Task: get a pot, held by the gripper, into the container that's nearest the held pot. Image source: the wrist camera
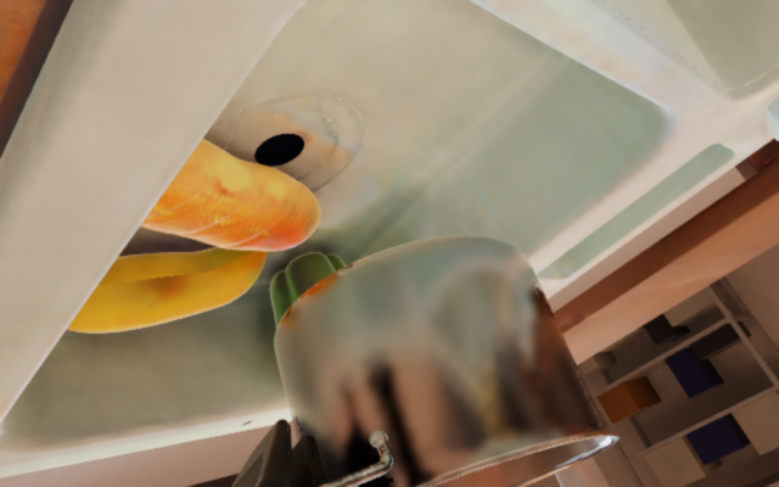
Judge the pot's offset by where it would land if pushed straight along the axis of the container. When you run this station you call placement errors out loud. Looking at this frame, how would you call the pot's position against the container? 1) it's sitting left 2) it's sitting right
2
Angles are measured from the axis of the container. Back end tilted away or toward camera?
toward
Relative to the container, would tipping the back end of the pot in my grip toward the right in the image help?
Yes
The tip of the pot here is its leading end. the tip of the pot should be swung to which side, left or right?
left
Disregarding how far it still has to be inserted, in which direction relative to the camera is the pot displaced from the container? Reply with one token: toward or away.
away
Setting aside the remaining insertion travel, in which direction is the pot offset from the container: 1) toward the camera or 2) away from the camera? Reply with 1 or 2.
2
